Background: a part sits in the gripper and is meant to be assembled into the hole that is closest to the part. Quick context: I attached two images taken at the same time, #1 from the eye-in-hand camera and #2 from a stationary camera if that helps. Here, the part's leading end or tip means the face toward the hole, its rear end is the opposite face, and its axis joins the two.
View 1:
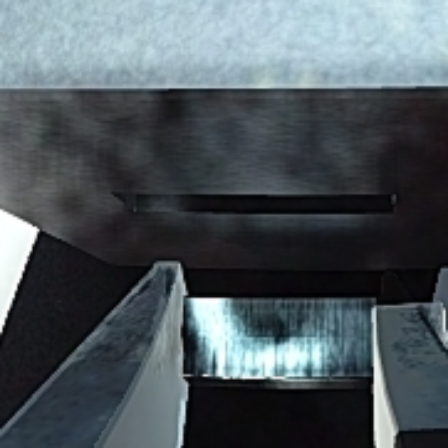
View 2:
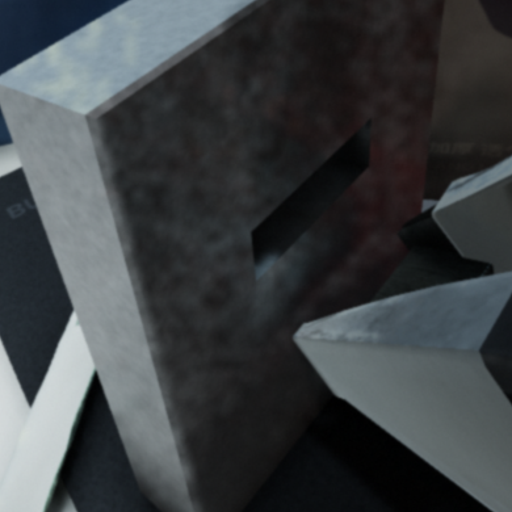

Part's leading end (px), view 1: (274, 302)
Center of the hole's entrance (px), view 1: (255, 204)
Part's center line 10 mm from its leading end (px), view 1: (272, 367)
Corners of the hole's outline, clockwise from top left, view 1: (110, 192), (396, 194), (392, 213), (134, 211)
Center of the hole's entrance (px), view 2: (316, 196)
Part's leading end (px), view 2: (374, 310)
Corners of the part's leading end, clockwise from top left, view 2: (412, 244), (418, 270), (332, 383), (323, 357)
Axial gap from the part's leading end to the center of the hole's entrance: 10.2 mm
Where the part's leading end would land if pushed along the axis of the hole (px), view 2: (318, 284)
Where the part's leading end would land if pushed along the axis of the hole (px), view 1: (275, 235)

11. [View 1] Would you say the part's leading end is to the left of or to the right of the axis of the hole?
Right

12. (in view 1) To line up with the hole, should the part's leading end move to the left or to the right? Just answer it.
Left

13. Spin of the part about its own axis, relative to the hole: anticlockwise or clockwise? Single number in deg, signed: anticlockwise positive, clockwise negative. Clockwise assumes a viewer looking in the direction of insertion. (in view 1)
1.1

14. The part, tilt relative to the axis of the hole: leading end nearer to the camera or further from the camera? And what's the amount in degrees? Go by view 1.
Further, 12.8°

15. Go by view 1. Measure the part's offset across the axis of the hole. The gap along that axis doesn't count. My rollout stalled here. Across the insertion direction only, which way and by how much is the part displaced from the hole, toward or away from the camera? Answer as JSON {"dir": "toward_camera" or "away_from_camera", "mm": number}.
{"dir": "away_from_camera", "mm": 20.9}
